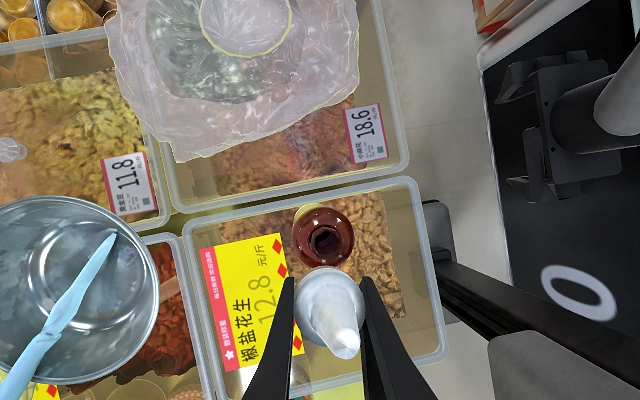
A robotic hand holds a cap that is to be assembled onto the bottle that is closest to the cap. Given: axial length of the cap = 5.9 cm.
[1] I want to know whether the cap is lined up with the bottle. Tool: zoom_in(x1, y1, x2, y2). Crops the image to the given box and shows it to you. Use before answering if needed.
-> zoom_in(210, 130, 480, 400)
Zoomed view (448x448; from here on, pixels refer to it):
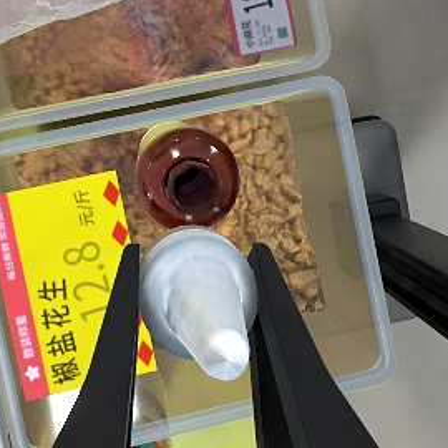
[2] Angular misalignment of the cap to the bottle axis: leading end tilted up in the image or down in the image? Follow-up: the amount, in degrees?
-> down, 7°
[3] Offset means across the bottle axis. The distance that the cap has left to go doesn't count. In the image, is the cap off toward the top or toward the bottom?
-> Bottom
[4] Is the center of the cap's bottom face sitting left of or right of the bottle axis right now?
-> left
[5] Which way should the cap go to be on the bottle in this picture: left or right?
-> right
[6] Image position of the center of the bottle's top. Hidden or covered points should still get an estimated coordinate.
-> (194, 190)
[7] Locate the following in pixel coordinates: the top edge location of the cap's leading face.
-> (190, 224)
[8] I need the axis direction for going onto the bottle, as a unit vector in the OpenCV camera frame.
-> [-0.07, -0.02, 1.00]
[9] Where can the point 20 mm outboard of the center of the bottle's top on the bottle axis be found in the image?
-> (199, 199)
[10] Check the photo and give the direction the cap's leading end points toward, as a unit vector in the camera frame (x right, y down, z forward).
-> [-0.08, 0.10, 0.99]
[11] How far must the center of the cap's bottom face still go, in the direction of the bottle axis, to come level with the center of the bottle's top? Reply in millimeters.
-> Unclear from nearly end-on: about 73 to 97 mm. A look from the side would settle it.
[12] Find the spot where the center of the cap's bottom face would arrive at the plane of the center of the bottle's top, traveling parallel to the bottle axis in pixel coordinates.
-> (173, 213)
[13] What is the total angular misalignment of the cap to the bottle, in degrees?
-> 7°
